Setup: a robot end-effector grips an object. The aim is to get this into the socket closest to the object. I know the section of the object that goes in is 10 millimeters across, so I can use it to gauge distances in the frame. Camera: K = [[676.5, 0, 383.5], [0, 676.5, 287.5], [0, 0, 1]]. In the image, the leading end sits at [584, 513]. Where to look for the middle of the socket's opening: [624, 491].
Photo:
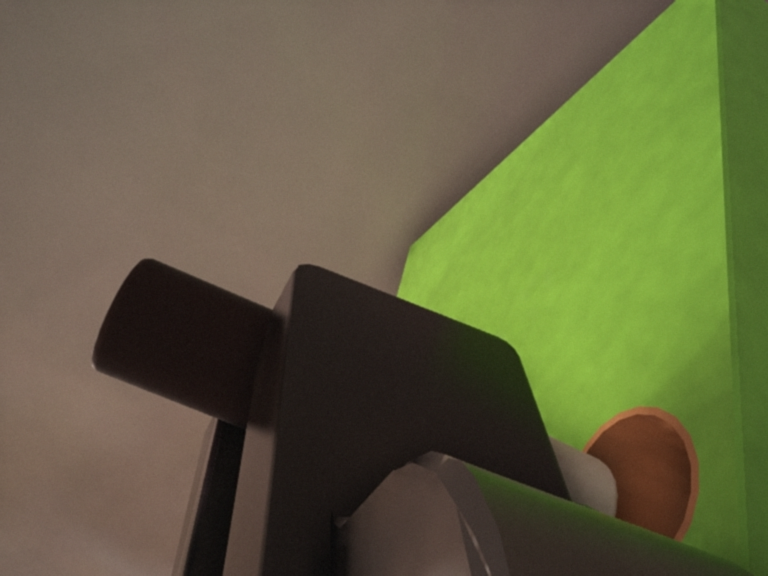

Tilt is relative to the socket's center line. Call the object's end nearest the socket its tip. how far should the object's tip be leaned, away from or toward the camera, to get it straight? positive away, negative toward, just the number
+4°

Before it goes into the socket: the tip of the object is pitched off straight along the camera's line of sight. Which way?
Toward the lens

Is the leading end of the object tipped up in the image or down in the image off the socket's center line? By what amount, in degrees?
1° down

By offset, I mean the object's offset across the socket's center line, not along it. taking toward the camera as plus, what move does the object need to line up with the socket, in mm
+1 mm

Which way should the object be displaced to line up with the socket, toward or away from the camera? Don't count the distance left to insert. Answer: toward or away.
toward

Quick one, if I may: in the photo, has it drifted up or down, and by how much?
Down, 3 mm

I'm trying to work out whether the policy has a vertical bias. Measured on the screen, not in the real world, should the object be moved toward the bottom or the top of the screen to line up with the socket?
Top

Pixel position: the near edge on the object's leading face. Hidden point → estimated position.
[615, 528]

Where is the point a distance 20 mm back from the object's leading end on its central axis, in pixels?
[393, 426]

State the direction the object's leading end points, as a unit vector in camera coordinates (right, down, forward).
[0.88, 0.44, 0.20]

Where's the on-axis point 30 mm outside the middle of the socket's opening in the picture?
[340, 365]

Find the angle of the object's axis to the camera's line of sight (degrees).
57

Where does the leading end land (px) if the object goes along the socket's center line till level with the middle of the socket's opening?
[608, 523]
